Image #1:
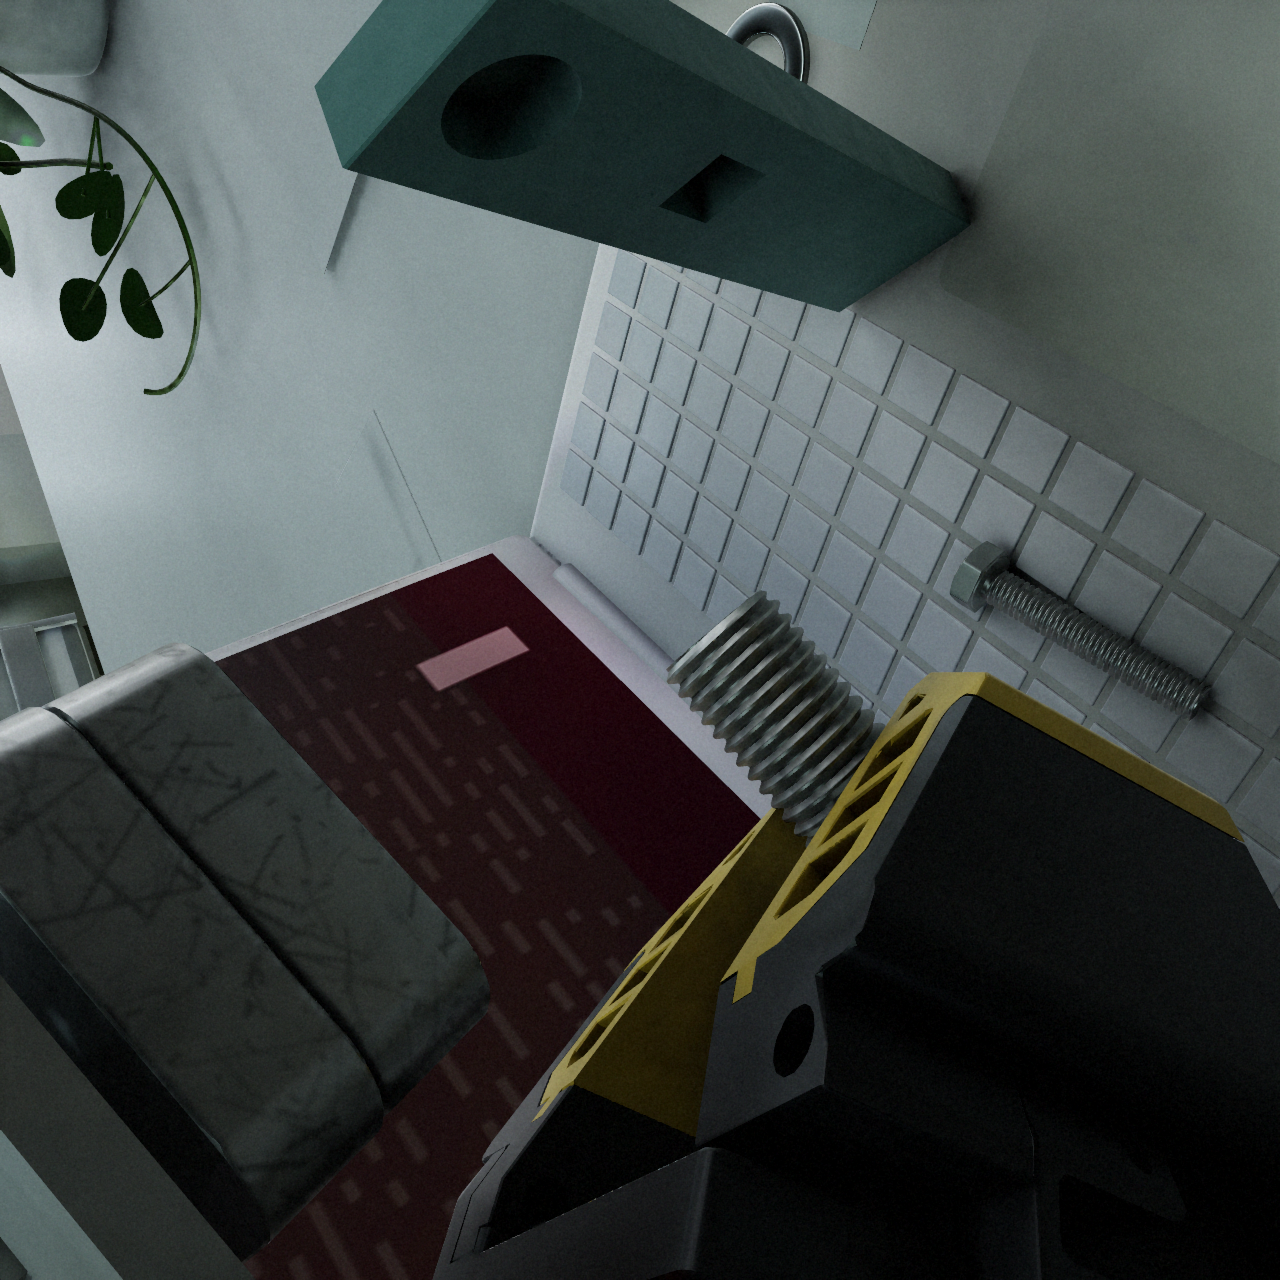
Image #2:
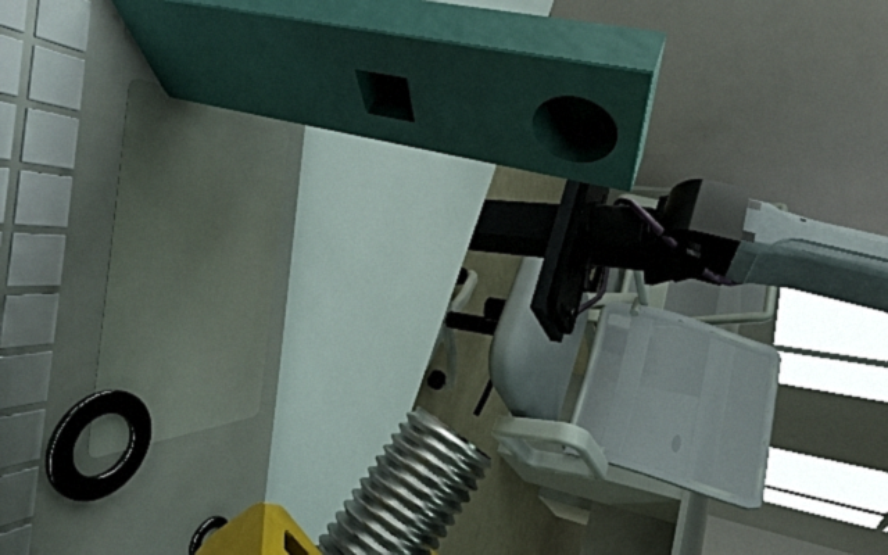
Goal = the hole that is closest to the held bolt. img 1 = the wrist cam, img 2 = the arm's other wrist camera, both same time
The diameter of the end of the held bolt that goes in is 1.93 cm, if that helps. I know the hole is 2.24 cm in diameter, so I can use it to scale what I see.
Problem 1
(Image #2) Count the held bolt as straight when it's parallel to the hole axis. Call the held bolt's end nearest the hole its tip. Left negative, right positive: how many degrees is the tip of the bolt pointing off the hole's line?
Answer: 13°

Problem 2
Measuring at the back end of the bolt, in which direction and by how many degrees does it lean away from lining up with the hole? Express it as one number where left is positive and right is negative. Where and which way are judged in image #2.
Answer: +13°

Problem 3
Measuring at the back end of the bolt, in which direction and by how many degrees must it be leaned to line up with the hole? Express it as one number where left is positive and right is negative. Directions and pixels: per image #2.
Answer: -13°

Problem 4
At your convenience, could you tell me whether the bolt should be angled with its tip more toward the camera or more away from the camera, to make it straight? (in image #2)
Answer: Away

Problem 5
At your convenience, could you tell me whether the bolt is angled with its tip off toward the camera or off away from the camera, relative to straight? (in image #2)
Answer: Toward

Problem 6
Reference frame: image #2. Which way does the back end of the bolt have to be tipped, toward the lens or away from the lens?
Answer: Toward the lens
